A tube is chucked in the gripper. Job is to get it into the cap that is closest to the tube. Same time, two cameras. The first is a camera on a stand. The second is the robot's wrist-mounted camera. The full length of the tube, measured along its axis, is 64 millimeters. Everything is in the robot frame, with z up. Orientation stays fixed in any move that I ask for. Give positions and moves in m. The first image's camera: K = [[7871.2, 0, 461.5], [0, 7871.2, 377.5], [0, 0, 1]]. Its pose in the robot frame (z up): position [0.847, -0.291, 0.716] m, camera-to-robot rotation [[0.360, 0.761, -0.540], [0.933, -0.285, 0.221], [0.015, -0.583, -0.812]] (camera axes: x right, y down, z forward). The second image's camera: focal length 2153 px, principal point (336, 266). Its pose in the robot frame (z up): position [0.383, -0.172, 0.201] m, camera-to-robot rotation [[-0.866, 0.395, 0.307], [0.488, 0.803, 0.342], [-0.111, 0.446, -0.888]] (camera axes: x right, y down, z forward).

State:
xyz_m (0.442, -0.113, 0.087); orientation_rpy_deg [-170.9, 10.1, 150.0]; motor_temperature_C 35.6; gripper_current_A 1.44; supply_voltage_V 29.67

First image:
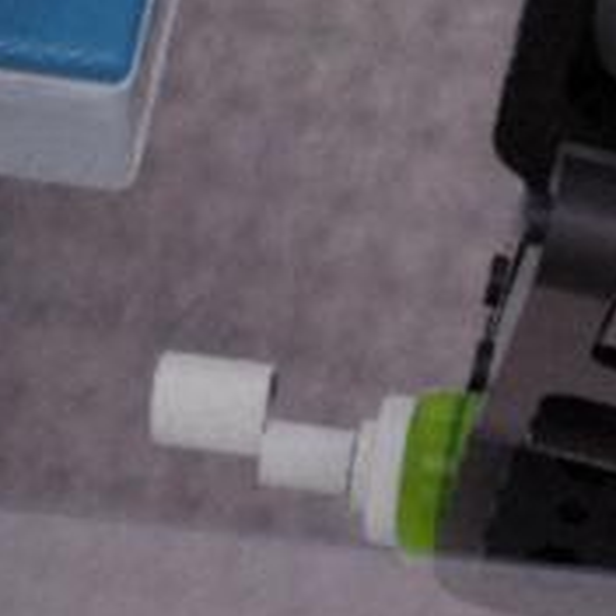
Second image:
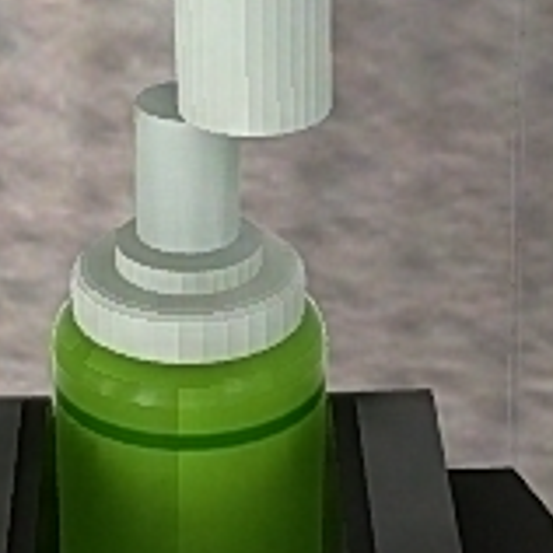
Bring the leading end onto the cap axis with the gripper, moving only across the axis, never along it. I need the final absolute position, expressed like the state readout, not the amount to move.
(0.438, -0.111, 0.088)
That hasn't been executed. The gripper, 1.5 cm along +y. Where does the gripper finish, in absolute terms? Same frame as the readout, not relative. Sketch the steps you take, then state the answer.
Now at (0.442, -0.113, 0.087)
Move by (0.000, 0.015, 0.000)
x: 0.442 + 0.000 = 0.442
y: -0.113 + 0.015 = -0.098
z: 0.087 + 0.000 = 0.087
Answer: (0.442, -0.098, 0.087)
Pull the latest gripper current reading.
1.44 A
